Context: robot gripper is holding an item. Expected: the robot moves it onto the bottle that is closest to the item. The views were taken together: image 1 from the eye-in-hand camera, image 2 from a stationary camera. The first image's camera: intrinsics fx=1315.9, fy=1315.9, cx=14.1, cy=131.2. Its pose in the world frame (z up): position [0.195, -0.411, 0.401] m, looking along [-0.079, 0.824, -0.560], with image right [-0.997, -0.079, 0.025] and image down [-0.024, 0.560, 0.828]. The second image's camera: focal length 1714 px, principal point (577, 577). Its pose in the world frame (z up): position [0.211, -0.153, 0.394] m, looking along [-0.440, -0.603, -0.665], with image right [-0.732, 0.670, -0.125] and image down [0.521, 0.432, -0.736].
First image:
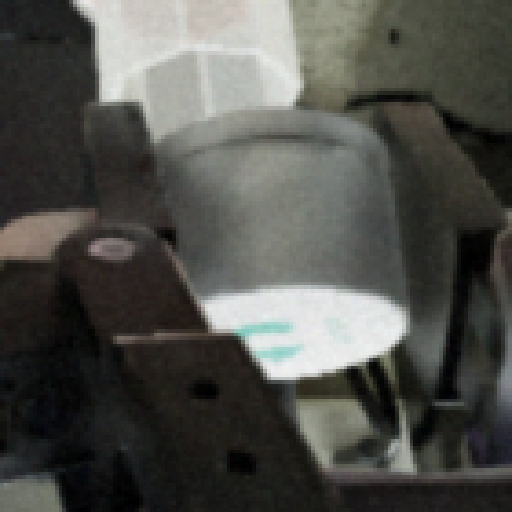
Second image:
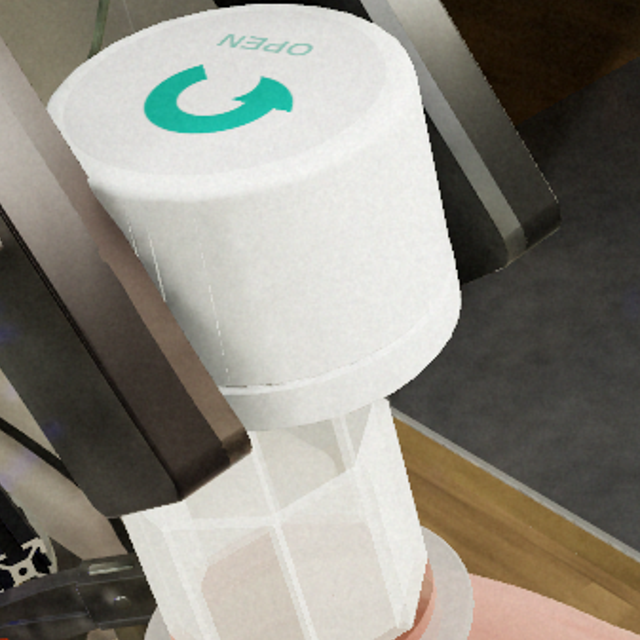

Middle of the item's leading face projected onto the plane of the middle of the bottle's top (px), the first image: (251, 106)
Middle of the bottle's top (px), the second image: (248, 440)
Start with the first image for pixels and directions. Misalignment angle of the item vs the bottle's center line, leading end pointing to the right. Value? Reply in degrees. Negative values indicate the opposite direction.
+2
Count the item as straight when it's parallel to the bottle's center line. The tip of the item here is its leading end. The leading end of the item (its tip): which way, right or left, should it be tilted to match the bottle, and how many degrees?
Left, 2°
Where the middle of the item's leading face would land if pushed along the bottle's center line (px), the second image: (310, 405)
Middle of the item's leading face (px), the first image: (260, 167)
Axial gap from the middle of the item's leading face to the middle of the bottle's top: 9.6 mm
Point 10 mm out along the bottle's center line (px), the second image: (219, 350)
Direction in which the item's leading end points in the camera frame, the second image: [0.09, 0.70, 0.71]
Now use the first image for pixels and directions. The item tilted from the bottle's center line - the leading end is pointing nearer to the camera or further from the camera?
Nearer
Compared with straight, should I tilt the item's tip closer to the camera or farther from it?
Farther from the camera.
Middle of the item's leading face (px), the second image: (285, 319)
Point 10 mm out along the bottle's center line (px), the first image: (208, 168)
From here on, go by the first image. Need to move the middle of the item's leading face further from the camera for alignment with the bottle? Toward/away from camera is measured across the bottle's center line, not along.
No
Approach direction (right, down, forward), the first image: [-0.02, -0.83, 0.56]
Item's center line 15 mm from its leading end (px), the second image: (247, 174)
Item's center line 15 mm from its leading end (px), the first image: (273, 276)
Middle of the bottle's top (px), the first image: (200, 103)
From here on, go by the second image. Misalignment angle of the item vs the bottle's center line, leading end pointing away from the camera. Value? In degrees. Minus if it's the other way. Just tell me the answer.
+4
